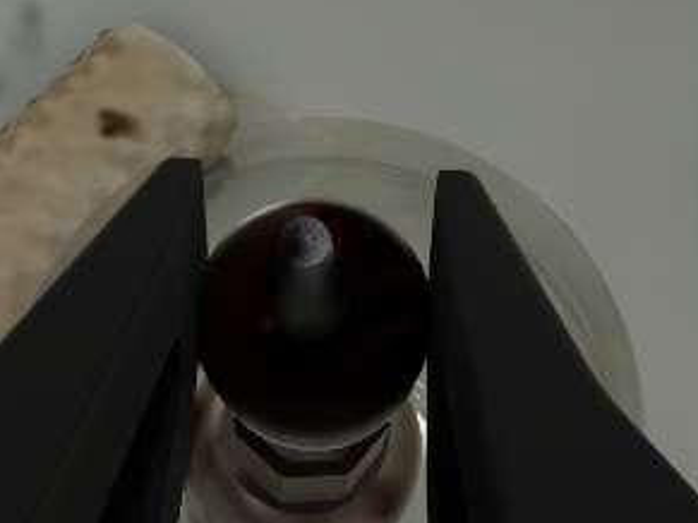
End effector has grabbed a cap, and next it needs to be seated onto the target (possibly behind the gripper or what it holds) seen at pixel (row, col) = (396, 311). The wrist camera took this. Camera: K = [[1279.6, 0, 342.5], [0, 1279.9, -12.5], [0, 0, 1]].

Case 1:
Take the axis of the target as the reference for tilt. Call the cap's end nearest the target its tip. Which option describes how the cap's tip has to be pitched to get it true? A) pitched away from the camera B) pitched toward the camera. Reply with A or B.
B

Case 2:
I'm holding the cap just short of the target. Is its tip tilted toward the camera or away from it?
Away from the camera.

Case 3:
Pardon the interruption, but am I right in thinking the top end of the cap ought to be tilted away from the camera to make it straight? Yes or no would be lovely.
Yes

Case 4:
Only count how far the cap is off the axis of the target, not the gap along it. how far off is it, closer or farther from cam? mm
farther, 4 mm

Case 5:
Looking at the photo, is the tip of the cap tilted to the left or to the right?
To the right.

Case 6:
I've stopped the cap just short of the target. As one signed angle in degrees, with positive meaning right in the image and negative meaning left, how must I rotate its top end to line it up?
2°
